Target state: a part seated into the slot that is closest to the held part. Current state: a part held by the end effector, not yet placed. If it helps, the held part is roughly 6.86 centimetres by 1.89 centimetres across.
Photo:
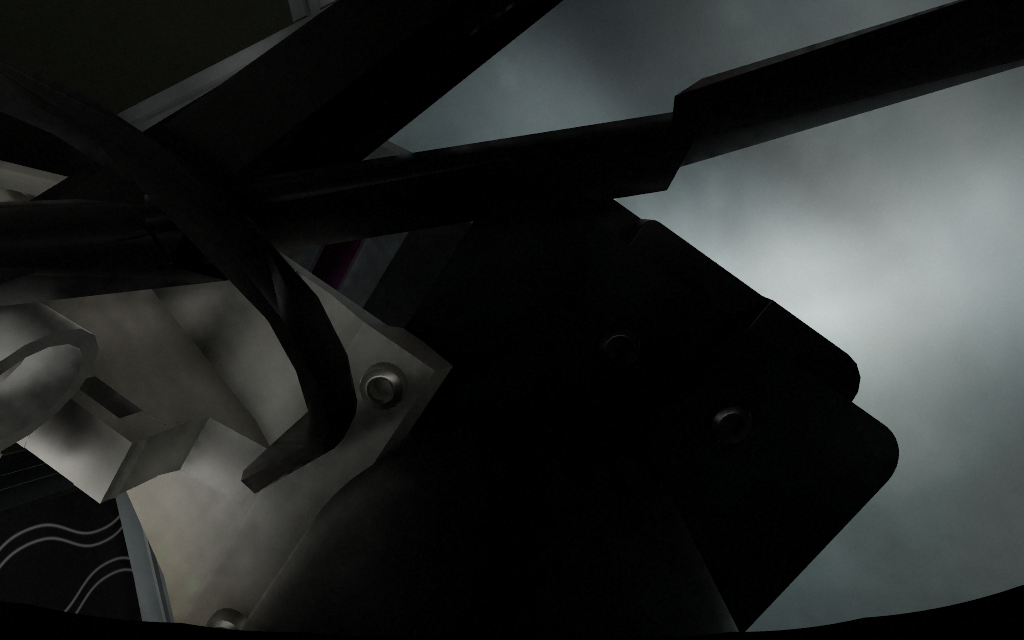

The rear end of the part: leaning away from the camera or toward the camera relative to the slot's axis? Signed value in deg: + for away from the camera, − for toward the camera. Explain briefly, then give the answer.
If it were straight, the part would be seen about 64° from end-on
It's seen about 68° from end-on
Its rear end leans 68 - 64 = 4° away from the camera, so its leading end points toward the camera
Answer: +4
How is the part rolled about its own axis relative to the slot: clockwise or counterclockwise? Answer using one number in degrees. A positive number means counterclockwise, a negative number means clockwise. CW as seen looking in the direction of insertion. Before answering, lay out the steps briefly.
Across its leading end, its midline runs from (340,358) to (436,199)
Matched to the slot, that would run from (341,358) to (435,199)
So it's rolled about 1° clockwise
Answer: -1
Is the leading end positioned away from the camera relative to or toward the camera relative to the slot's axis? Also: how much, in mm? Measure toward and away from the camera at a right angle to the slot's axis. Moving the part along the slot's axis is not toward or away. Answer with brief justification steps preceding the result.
Leading end at (386,282), slot at (322,285)
Gap along the axis ≈ 31.1 mm
Pushed straight in, it lands at (322,235)
Its miss has a component of 32.2 px toward the camera
Scale that way ≈ 1.53 px/mm
Offset = 32.2 / 1.53 = 21.0 mm
Answer: toward, 21.0 mm
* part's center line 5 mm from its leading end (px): (397,290)
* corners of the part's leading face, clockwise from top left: (426,195), (446,203), (353,355), (326,362)
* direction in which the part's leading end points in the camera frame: [-0.80, -0.58, 0.15]
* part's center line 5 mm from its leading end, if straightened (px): (397,290)
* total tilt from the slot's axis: 4°
